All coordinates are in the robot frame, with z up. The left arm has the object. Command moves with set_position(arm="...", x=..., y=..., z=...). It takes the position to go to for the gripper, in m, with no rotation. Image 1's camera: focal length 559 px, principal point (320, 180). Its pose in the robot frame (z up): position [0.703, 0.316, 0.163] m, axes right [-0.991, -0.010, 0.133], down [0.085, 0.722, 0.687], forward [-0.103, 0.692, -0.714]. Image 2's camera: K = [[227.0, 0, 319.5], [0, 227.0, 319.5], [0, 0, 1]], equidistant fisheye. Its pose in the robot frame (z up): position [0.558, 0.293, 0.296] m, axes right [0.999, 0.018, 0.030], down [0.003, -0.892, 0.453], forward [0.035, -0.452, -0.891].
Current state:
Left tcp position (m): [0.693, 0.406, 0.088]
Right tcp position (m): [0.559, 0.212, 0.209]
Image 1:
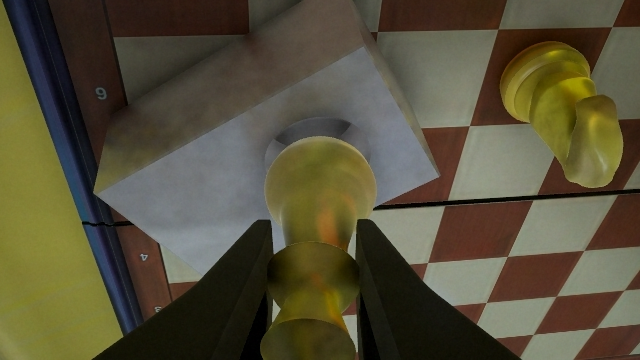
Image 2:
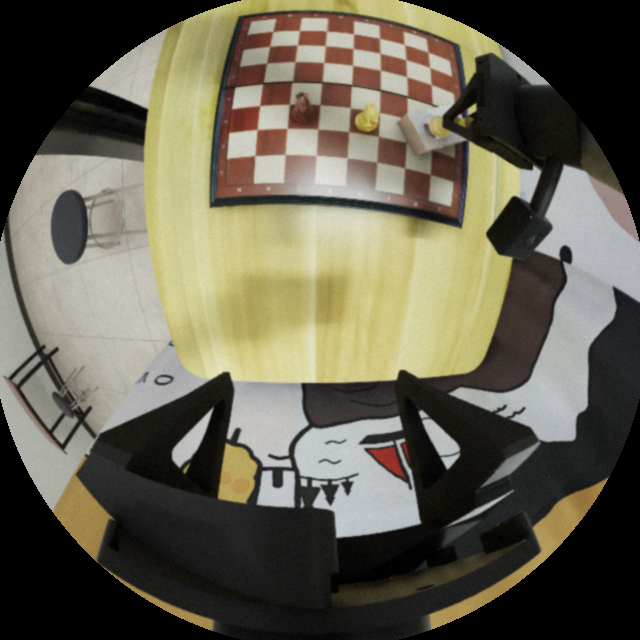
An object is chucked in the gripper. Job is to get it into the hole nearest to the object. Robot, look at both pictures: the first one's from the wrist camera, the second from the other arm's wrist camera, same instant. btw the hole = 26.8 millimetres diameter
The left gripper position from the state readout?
[0.693, 0.406, 0.088]

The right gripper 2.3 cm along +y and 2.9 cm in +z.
set_position(arm="right", x=0.559, y=0.235, z=0.238)
